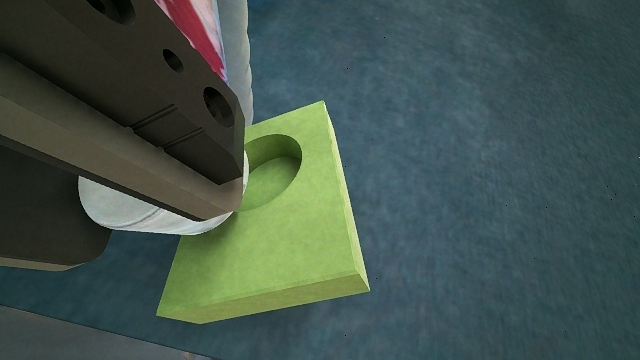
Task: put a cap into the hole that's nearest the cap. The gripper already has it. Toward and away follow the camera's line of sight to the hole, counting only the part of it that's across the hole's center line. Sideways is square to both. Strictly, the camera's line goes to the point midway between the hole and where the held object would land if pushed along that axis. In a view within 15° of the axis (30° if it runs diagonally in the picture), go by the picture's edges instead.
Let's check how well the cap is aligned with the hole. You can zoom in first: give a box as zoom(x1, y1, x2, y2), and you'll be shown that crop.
zoom(60, 80, 340, 360)
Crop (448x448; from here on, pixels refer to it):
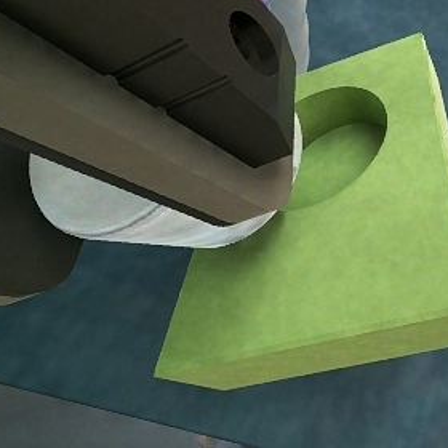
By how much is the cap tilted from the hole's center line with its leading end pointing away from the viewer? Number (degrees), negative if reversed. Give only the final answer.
+17
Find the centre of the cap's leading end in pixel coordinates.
[228, 160]
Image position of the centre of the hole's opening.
[313, 141]
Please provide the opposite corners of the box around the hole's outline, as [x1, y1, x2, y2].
[243, 86, 387, 210]
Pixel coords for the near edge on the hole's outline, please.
[357, 178]
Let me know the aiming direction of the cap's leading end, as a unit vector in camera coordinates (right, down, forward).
[0.26, 0.28, 0.92]
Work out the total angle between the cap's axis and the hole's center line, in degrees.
21
